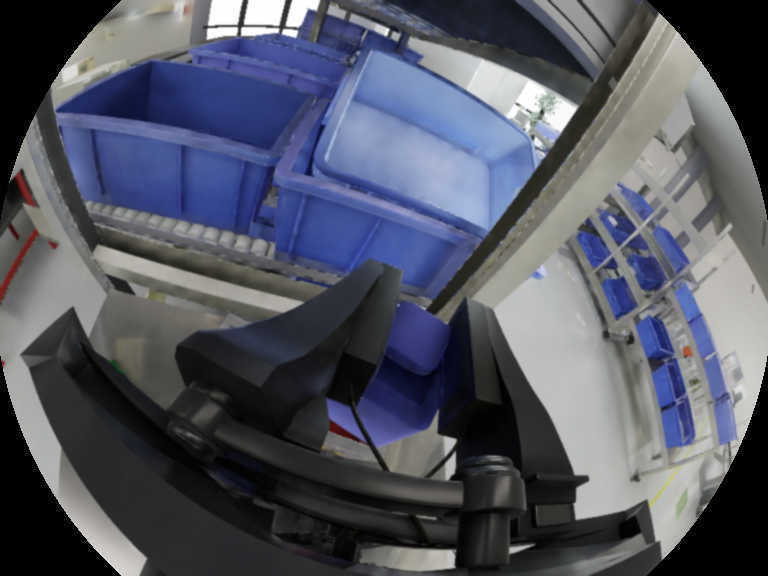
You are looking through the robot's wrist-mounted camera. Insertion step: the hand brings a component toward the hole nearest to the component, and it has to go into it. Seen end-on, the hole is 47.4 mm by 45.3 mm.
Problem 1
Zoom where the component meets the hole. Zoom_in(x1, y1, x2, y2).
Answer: zoom_in(220, 260, 500, 540)
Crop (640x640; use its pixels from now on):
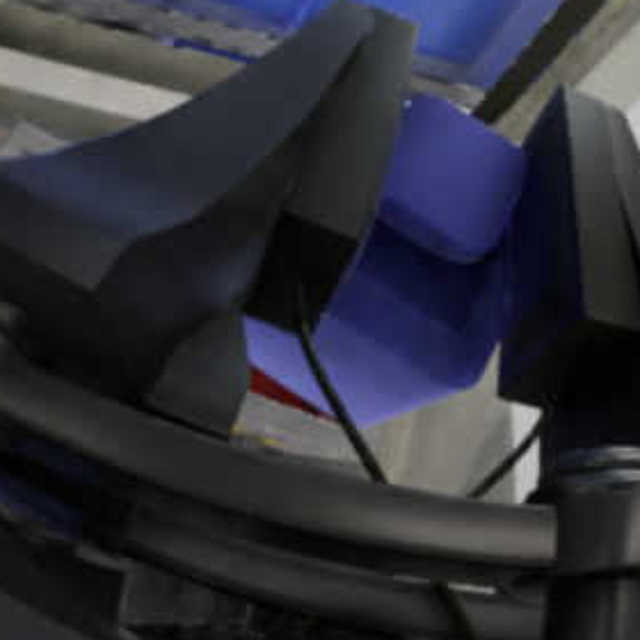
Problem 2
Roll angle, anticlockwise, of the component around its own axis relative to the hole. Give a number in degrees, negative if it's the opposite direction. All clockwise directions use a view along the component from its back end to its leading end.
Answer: -14
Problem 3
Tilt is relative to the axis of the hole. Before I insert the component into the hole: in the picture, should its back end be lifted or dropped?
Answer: Dropped
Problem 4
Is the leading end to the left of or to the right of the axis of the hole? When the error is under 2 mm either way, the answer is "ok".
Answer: Left
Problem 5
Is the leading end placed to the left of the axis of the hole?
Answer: Yes
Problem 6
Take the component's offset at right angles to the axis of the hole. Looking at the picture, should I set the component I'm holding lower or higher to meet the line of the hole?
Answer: higher
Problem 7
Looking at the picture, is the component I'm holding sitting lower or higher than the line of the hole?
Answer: lower
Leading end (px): (330, 323)
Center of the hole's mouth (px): (316, 352)
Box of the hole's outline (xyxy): [231, 272, 393, 430]
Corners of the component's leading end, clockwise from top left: (303, 217), (438, 305), (361, 435), (212, 336)
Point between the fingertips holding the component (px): (466, 100)
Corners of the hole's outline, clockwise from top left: (277, 272), (393, 319), (357, 430), (231, 384)
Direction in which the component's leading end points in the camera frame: [-0.26, 0.61, 0.75]
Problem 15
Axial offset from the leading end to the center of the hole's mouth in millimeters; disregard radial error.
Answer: Can't tell exactly from this far: roughly 43 to 67 mm. A closer look would settle it.
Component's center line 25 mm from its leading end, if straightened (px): (358, 303)
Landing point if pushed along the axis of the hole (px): (286, 353)
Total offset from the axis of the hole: 11 mm
